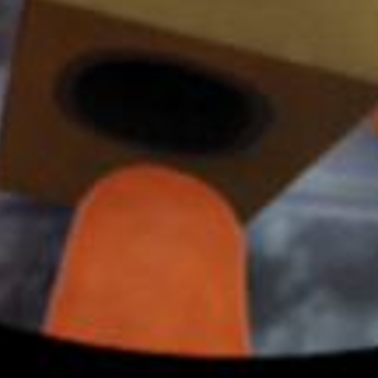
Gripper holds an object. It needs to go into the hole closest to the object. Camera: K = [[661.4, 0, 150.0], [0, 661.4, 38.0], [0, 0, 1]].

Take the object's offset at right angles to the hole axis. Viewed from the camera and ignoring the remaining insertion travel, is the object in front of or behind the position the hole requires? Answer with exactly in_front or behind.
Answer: behind

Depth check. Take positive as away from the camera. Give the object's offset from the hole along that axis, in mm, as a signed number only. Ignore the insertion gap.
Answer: +7.0

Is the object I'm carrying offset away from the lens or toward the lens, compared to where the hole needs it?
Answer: It's offset away from the lens.
